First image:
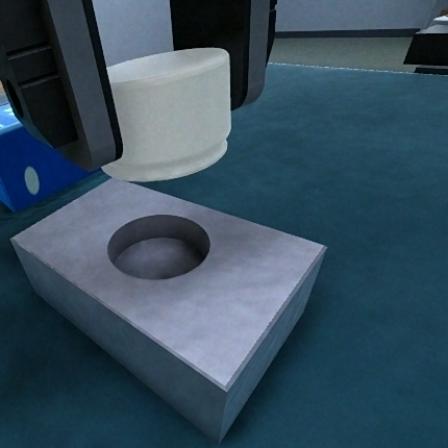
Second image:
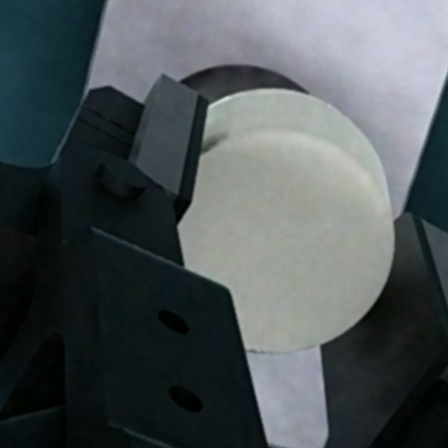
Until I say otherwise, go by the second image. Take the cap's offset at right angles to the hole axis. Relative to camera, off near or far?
Near
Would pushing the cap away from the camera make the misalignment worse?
No
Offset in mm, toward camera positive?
5.4 mm
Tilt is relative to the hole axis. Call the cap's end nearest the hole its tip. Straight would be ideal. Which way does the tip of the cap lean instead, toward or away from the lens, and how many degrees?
Toward the lens, 3.0°
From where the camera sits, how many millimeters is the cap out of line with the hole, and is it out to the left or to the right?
4.9 mm, to the right
